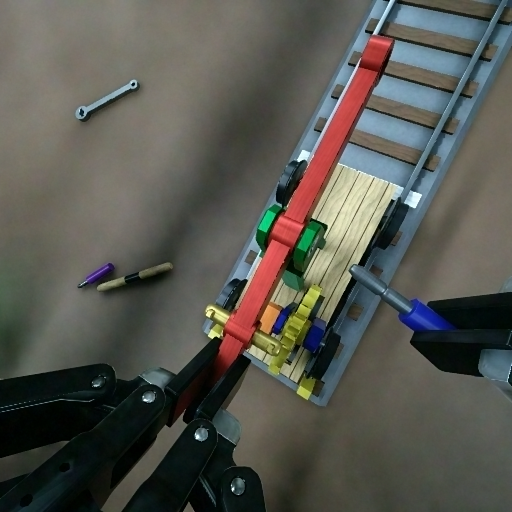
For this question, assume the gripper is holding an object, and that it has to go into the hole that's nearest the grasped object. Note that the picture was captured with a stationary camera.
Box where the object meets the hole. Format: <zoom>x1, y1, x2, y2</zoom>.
<zoom>290, 210, 460, 380</zoom>
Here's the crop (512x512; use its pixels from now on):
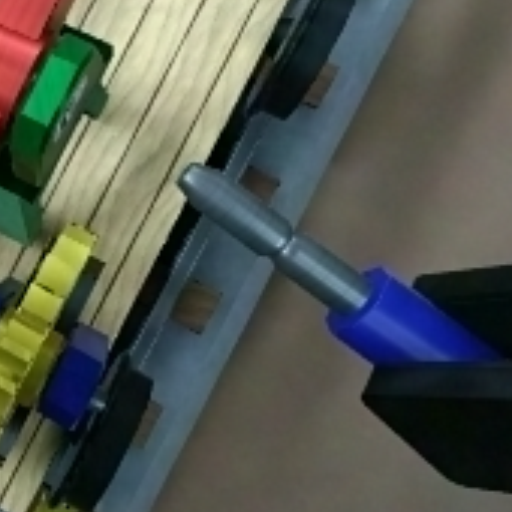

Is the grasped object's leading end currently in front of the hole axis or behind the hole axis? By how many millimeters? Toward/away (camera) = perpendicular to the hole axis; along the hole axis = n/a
Hard to tell from this view: probably between 15 mm in front and 4 mm behind. A closer look or another angle would help.

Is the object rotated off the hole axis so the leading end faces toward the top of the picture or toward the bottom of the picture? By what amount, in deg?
up, 11 degrees

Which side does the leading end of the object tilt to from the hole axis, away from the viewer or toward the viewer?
toward

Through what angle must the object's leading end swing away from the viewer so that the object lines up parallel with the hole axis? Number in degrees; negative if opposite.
8
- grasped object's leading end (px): (184,172)
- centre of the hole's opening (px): (69,109)
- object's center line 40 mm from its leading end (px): (403,334)
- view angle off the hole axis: 84 degrees
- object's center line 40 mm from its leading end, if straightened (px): (450,298)
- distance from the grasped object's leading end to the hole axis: 2 mm
